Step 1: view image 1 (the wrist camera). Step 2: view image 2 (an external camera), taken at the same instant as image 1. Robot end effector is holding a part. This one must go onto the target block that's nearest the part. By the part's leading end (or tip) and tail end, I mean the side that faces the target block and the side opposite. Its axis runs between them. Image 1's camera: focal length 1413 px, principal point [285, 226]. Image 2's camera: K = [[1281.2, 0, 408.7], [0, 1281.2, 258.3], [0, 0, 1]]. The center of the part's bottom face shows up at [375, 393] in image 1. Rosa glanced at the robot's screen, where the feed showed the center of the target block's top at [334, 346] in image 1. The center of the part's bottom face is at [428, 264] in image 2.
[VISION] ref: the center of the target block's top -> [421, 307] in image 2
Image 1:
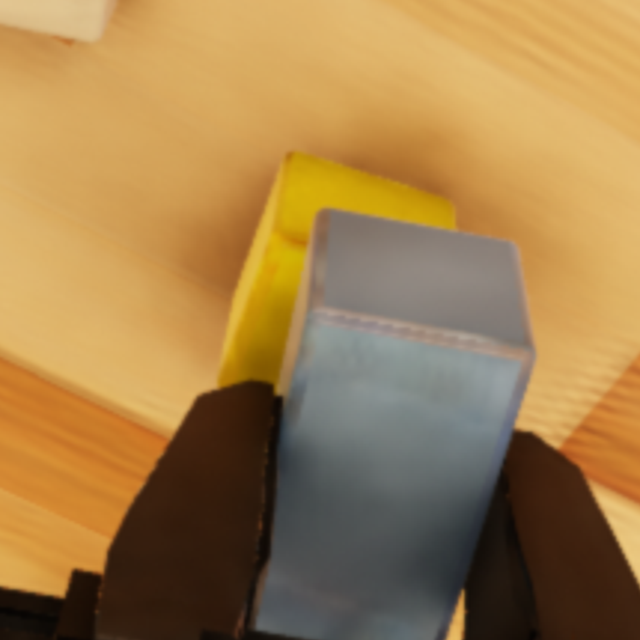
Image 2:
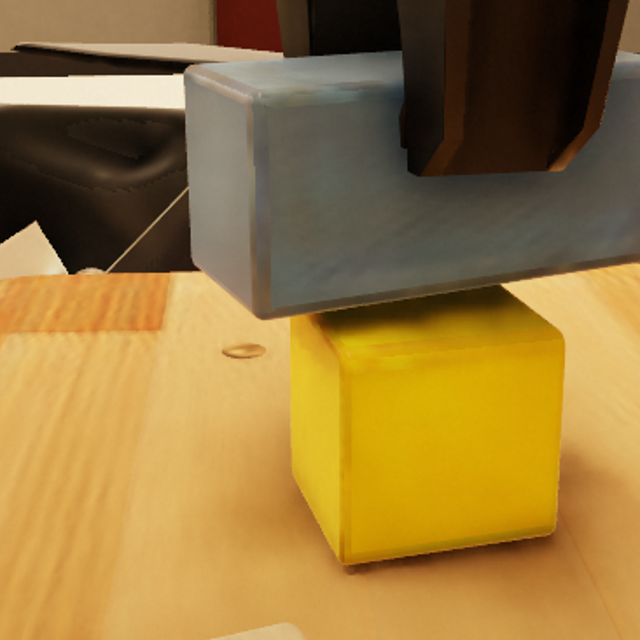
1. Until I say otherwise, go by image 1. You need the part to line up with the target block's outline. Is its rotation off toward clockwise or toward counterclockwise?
It's off toward counterclockwise.
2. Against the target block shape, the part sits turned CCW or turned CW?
CCW
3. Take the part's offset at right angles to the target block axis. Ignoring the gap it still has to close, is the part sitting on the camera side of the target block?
No
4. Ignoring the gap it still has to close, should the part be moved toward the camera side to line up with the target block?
Yes
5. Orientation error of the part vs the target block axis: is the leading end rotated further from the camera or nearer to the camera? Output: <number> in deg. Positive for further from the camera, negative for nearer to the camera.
1
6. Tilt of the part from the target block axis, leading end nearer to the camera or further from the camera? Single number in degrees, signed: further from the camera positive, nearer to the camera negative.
1
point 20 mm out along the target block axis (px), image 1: [328, 428]
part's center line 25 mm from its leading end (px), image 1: [374, 501]
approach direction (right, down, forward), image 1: [0.07, -0.49, 0.87]
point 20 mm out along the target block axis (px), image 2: [424, 162]
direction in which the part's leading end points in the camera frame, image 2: [0.01, 0.96, 0.28]
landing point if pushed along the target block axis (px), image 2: [427, 288]
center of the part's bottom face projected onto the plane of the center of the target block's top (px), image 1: [375, 379]
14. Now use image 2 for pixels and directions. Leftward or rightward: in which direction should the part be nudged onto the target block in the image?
Leftward
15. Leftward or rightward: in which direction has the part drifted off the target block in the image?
Rightward
